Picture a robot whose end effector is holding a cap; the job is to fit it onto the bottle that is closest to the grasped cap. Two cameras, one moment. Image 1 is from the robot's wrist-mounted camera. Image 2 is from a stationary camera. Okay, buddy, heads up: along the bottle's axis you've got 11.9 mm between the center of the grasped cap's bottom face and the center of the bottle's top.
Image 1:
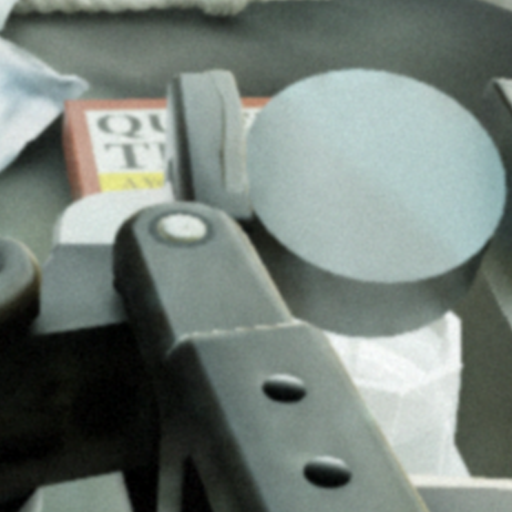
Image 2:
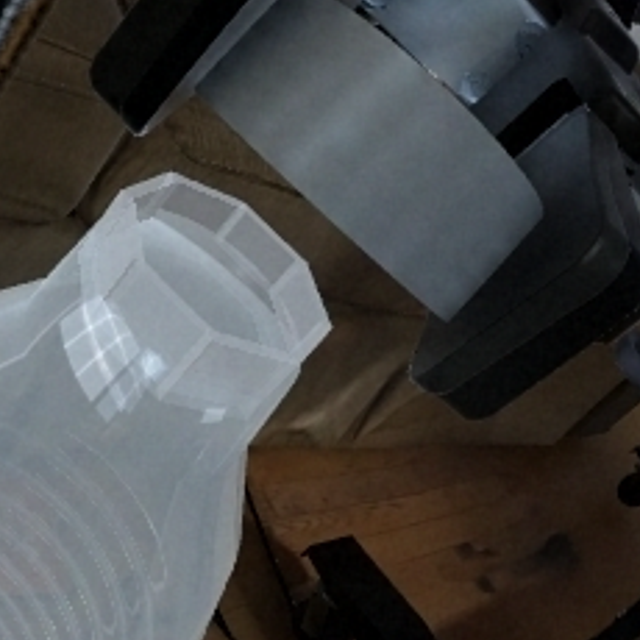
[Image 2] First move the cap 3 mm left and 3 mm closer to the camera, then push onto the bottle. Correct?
Not yet. That move goes the wrong way. Swing the cap's upper end 22° closer to the camera, pivoting on its leading end. Shift the cap 3 mm left and 3 mm farther from the camera. Then guide it straight on.
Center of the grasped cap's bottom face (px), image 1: (356, 229)
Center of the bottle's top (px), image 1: (365, 325)
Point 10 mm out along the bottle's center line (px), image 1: (380, 259)
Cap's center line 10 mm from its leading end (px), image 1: (369, 180)
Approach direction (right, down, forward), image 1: [-0.08, 0.84, 0.53]
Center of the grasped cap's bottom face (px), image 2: (320, 205)
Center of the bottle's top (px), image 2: (229, 262)
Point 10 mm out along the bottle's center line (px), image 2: (291, 188)
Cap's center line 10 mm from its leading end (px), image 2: (398, 120)
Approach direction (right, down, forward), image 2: [-0.63, 0.70, 0.33]
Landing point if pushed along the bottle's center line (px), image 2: (242, 294)
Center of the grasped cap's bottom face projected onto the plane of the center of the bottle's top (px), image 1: (339, 308)
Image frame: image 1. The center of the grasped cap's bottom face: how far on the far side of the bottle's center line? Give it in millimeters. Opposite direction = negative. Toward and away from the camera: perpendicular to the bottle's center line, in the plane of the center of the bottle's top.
2
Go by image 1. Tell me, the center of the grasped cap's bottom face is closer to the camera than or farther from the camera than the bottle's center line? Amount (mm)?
2 mm farther
